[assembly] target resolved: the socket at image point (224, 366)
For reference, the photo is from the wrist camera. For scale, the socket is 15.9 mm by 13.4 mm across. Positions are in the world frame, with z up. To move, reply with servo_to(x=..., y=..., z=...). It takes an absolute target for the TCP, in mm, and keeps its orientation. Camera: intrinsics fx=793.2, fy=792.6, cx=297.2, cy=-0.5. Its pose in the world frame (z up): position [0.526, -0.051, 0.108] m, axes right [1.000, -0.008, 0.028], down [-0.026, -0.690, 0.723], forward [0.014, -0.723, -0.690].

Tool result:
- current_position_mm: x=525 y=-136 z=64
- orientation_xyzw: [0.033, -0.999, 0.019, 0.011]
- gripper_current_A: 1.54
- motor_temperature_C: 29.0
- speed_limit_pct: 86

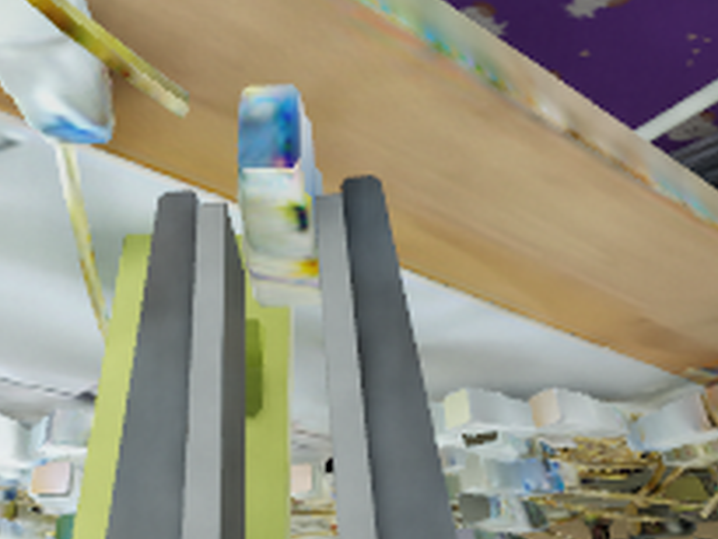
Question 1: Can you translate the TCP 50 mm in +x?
servo_to(x=575, y=-136, z=64)
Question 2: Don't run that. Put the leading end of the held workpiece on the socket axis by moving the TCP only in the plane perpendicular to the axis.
servo_to(x=513, y=-136, z=61)
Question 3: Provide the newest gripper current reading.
1.54 A
